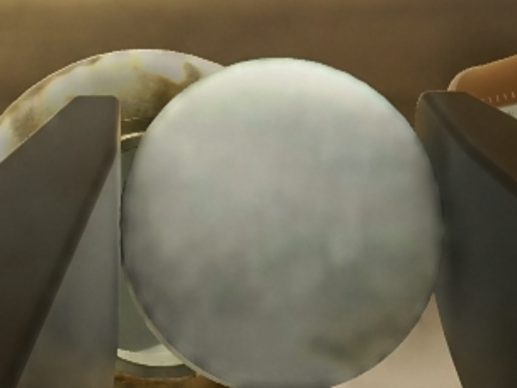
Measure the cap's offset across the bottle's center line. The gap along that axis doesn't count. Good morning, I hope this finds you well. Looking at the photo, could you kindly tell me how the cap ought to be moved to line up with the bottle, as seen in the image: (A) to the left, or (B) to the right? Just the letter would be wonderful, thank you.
A

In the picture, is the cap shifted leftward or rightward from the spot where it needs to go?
It's shifted rightward.

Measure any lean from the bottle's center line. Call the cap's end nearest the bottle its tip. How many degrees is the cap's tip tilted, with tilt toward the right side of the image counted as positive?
4°

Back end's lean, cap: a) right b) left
b

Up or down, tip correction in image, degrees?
Up 5°

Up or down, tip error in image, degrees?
Down 5°

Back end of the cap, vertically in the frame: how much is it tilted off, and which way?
5°, up

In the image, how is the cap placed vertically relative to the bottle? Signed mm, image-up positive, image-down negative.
+2 mm

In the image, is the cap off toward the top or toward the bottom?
Top
